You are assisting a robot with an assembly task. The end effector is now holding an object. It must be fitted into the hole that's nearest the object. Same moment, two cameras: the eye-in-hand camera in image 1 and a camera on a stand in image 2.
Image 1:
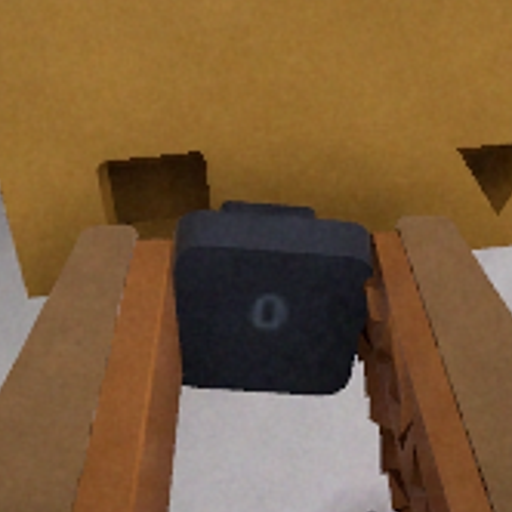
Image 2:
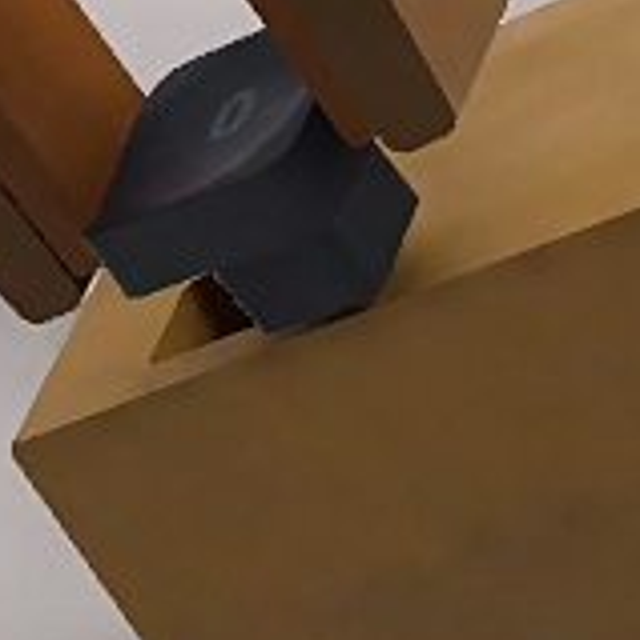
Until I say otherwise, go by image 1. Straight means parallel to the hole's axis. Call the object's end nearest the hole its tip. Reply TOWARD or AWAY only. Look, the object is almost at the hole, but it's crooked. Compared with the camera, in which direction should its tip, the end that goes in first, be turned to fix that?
AWAY
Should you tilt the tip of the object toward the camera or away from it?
away
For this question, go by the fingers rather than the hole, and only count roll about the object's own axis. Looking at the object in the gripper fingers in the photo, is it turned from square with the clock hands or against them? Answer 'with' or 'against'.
with
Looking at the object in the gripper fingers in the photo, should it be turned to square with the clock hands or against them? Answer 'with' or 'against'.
against
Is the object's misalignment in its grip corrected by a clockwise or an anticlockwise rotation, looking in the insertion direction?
Anticlockwise
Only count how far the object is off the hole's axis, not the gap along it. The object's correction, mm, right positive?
-9.3 mm
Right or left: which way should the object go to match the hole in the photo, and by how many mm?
Left, 9.3 mm
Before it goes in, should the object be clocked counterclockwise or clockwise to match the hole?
counterclockwise
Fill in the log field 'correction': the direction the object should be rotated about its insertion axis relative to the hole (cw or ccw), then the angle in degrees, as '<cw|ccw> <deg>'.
ccw 10.0
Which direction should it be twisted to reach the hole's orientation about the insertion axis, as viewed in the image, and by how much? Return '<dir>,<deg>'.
counterclockwise,10.0
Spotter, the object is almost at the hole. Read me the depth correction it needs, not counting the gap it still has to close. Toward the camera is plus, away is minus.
+4.0 mm
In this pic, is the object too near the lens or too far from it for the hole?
Too far
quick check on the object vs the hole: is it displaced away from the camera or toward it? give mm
away from the camera, 4.0 mm
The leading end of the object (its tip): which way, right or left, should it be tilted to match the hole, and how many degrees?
Left, 4.2°
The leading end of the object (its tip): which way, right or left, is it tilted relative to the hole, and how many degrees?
Right, 4.2°
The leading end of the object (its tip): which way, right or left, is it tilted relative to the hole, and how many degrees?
Right, 4.2°
